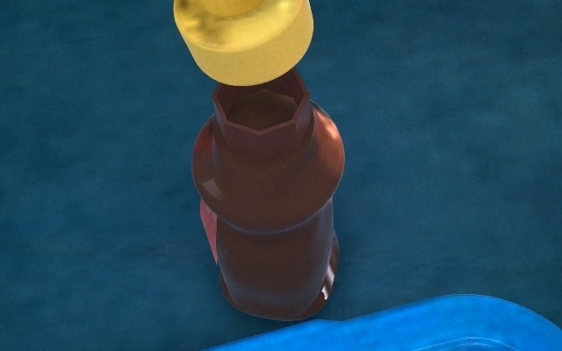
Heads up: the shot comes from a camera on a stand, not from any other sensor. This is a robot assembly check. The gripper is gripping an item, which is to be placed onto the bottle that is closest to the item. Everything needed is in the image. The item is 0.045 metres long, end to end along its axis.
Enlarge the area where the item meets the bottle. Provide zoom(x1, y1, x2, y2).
zoom(150, 0, 400, 250)
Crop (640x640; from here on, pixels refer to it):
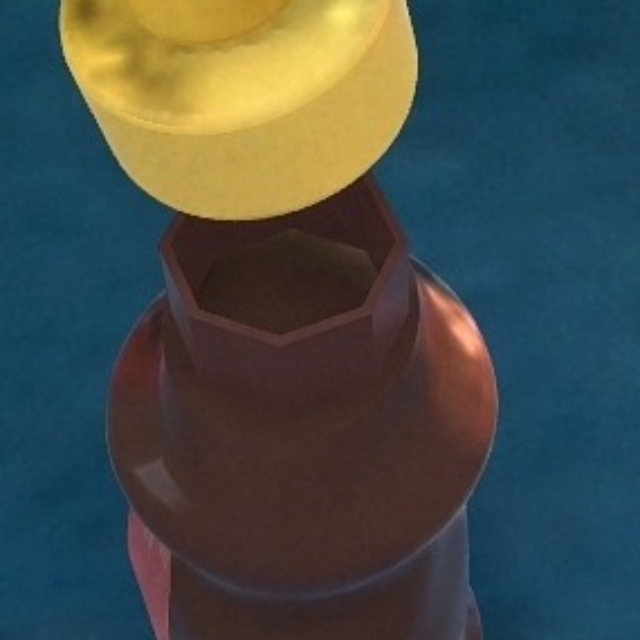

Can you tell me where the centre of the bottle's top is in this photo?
(283, 240)

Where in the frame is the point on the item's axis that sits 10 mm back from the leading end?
(240, 34)

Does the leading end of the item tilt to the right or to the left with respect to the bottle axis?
Right

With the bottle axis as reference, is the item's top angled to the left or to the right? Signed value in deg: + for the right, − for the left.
-9

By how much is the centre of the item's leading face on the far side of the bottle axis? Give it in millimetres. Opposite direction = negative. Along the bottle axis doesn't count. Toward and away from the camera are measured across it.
5.7

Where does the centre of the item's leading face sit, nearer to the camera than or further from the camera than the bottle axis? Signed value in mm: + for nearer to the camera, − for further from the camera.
-5.7

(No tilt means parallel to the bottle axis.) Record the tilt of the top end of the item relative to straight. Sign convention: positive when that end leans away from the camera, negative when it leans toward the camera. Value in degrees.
-2°

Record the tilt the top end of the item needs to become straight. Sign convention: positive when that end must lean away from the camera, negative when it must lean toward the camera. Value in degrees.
2°
